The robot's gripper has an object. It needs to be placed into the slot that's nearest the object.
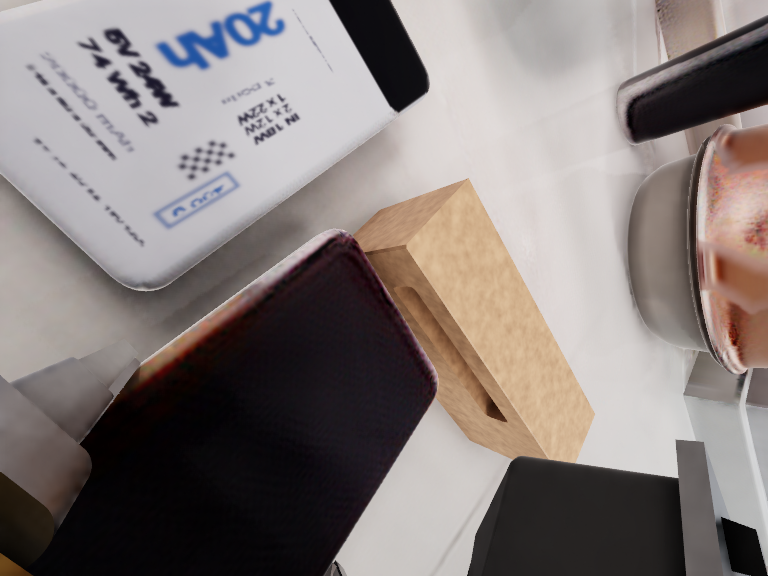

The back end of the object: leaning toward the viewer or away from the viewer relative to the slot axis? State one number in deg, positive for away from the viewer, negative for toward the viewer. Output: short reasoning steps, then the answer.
If it were straight, the object would be seen about 66° from end-on
It's seen about 56° from end-on
Its back end leans 66 - 56 = 10° toward the viewer, so its leading end points away from the viewer
Final answer: -10
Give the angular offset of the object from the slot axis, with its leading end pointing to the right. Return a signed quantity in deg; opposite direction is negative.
0
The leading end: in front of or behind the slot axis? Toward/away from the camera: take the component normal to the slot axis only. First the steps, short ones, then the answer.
Leading end at (392, 308), slot at (454, 360)
Gap along the axis ≈ 5.2 mm
Pushed straight in, it lands at (400, 299)
Its miss has a component of 15.7 px toward the viewer
Scale that way ≈ 1.07 px/mm
Offset = 15.7 / 1.07 = 14.7 mm
Final answer: in front
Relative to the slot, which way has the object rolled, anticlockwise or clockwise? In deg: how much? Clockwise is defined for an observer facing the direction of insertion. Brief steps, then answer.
Across its leading end, its midline runs from (344, 231) to (433, 373)
Matched to the slot, that would run from (344, 231) to (433, 373)
So it's rolled about 0°
Final answer: 0°
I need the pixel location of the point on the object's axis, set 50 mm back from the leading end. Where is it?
(298, 413)
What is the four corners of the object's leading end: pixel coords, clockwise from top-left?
(337, 234), (351, 228), (441, 374), (425, 372)
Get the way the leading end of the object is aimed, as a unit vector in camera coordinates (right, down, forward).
[0.57, -0.58, 0.58]
